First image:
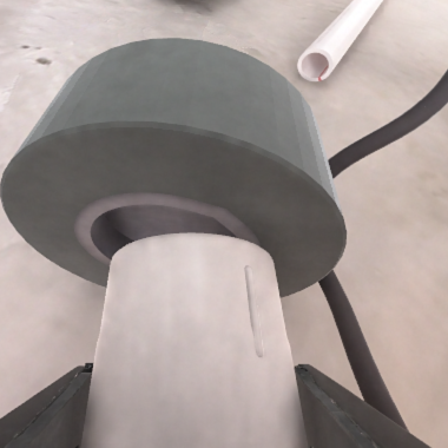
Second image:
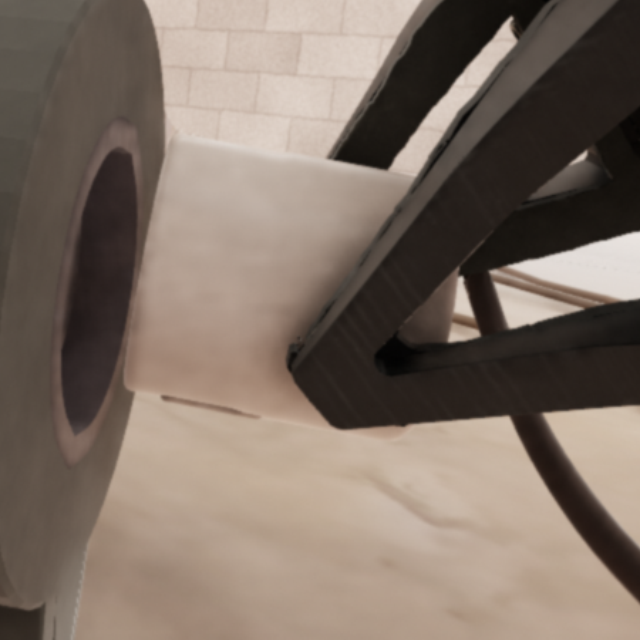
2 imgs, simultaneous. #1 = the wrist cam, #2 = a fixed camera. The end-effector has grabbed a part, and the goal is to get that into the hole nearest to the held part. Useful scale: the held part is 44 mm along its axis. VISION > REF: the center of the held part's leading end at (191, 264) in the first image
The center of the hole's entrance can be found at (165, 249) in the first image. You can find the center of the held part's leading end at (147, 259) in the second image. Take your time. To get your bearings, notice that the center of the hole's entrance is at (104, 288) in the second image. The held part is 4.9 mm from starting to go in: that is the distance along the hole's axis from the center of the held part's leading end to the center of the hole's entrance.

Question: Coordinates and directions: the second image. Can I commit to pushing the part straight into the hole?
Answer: Not yet. Tilt the part's back end 3° toward the top of the picture and 8° nearer to the camera, pivoting on its leading end. Move the part 5.3 mm toward the bottom of the picture and 6.4 mm nearer to the camera. Then push it straight in.
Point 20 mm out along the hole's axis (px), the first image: (152, 326)
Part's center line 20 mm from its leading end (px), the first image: (192, 354)
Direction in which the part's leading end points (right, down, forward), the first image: [0.02, -0.80, 0.61]
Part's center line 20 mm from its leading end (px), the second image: (270, 283)
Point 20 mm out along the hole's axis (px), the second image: (234, 306)
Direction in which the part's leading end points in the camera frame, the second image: [-0.98, -0.19, 0.01]
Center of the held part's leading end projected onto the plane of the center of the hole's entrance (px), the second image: (118, 255)
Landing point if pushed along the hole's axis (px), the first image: (193, 247)
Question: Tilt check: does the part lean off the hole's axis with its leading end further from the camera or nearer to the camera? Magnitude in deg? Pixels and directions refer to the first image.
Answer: Nearer, 5°
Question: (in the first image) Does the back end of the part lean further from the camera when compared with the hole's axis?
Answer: Yes
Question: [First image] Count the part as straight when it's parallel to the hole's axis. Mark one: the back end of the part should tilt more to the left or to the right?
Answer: left
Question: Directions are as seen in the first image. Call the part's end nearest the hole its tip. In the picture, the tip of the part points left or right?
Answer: left
